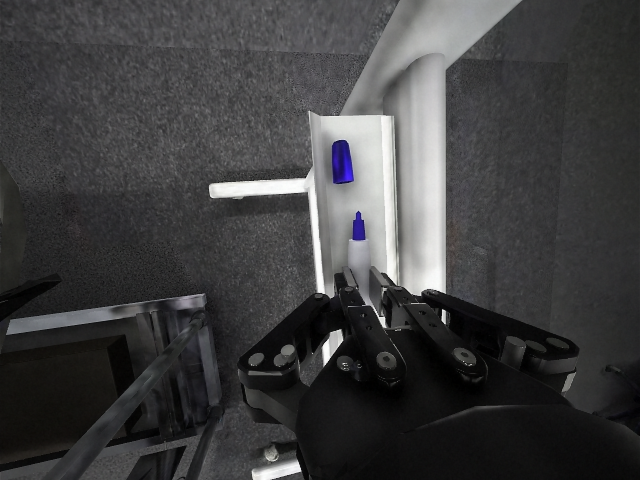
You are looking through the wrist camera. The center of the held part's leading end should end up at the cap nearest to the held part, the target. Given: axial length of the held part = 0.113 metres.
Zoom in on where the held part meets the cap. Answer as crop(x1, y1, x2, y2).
crop(310, 150, 420, 260)
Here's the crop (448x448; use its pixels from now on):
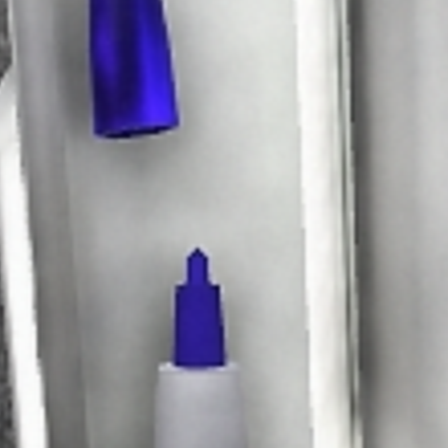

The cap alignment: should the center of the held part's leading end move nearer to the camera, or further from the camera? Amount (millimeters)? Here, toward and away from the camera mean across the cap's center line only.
Can't tell exactly from this view: probably between 19.0 mm nearer and 6.0 mm further. I'd look again from closer, or from another side.

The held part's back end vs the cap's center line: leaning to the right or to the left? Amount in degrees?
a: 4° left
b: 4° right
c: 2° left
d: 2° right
a

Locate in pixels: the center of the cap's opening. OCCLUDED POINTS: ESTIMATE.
[136, 132]

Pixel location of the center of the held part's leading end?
[196, 246]

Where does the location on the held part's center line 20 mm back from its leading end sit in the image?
[199, 354]

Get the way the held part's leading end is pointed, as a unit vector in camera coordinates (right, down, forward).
[-0.05, -0.99, -0.14]

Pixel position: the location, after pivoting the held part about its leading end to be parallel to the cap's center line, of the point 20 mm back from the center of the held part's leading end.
[206, 353]

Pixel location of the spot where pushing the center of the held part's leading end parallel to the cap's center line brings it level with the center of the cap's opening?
[186, 126]

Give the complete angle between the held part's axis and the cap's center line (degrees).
4
